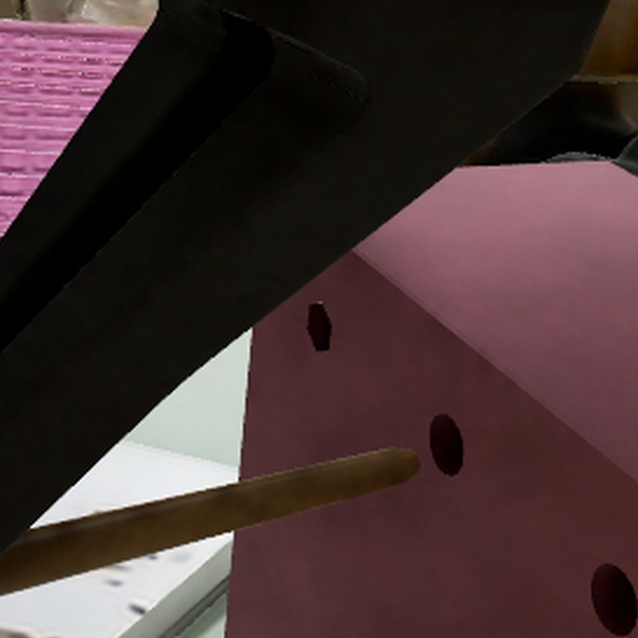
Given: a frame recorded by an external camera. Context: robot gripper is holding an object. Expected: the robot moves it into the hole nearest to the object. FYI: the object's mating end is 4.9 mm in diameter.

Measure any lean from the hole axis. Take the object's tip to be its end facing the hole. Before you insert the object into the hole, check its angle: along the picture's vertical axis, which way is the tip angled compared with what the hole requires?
Up
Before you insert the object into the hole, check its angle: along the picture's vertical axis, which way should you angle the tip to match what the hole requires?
Down
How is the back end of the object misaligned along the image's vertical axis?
Tilted down
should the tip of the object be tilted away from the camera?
yes
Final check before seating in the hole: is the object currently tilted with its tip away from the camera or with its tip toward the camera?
It is tilted with its tip 2° toward the camera.
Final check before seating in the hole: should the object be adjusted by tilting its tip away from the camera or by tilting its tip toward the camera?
It should be adjusted by tilting its tip 2° away from the camera.
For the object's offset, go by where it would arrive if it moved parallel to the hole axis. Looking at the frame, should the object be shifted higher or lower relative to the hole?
Higher
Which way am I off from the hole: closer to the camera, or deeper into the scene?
Closer to the camera.
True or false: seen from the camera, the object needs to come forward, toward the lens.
False
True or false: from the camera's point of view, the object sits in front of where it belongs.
True
